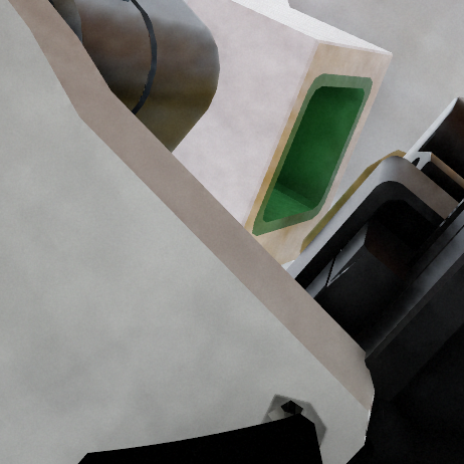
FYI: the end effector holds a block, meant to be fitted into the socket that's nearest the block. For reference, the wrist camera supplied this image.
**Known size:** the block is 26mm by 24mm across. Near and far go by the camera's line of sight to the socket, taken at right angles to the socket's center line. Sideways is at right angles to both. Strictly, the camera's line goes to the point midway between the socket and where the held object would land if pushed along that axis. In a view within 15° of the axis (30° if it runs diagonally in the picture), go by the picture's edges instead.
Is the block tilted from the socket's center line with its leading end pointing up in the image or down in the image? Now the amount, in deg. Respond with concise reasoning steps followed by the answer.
Leading end at [347, 195]
10 mm back along its center line: [382, 228]
If it were straight, that would be at [388, 217]
The difference has a component of 13.7 px down in the image
At about 5.01 px/mm, that's 13.7 / 5.01 = 2.7 mm
Its rear end leans asin(2.7 / 10) = 16° that way, so its leading end points up in the image
Answer: 16° up

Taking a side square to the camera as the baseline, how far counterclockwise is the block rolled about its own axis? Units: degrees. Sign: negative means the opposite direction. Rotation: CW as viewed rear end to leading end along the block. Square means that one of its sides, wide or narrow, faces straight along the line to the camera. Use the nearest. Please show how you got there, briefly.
Across its leading end, its midline runs from [310, 237] to [386, 151]
Square to the camera, that would run from [306, 239] to [388, 151]
So it's rolled about 19° counterclockwise
Answer: 19

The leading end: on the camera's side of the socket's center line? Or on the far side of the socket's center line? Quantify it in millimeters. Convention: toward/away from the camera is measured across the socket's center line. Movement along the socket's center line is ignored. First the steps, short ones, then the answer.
Leading end at [347, 195], socket at [317, 151]
Gap along the axis ≈ 7.0 mm
Pushed straight in, it lands at [320, 180]
Its miss has a component of 15.9 px away from the camera
Scale that way ≈ 1.73 px/mm
Offset = 15.9 / 1.73 = 9.2 mm
Answer: 9.2 mm to the far side

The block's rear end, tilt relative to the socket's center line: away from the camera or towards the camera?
away

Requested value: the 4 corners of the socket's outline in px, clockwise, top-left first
[315, 85], [367, 88], [318, 207], [258, 224]

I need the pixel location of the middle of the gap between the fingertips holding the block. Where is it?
[429, 265]

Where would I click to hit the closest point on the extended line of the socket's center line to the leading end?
[346, 166]
